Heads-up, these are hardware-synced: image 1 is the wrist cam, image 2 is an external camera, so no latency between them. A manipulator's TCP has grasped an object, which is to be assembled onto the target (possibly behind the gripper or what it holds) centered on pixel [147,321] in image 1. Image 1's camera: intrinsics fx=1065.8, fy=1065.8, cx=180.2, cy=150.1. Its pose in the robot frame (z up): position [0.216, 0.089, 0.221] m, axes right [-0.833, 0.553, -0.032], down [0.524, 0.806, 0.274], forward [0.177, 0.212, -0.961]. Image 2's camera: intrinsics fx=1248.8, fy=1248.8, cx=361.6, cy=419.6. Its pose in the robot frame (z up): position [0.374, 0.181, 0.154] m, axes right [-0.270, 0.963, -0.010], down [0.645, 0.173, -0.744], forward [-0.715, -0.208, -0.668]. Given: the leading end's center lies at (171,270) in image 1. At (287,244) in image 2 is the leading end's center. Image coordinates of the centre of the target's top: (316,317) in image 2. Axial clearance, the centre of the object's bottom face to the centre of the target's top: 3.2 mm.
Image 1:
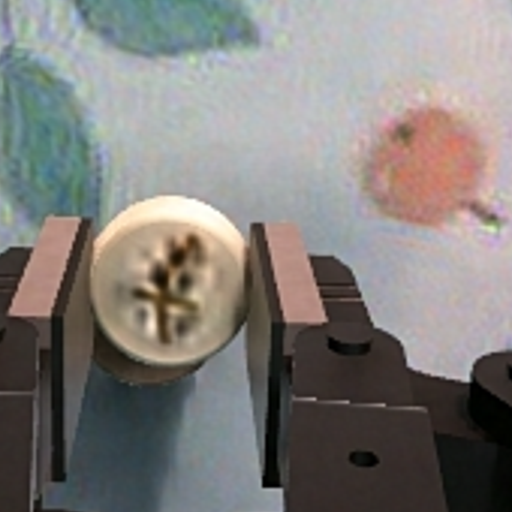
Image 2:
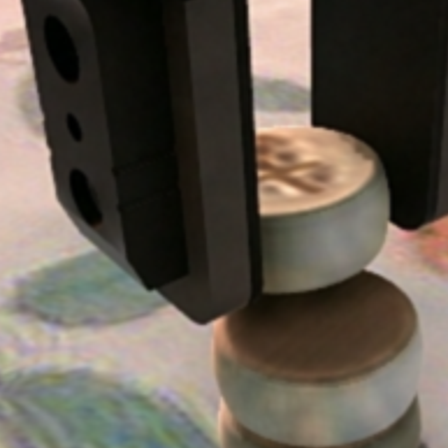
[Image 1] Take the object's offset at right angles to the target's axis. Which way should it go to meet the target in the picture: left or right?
Left
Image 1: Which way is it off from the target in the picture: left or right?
Right
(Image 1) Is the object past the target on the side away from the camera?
No
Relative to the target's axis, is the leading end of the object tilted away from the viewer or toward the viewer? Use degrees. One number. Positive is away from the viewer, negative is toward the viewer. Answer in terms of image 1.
4
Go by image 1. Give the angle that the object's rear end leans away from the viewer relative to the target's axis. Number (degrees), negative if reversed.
-4
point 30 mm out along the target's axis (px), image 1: (133,419)
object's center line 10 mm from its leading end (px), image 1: (169,292)
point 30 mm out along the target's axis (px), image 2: (305,76)
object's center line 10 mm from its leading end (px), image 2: (279,168)
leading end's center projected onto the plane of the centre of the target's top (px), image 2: (288,266)
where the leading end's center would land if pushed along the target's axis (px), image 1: (172,262)
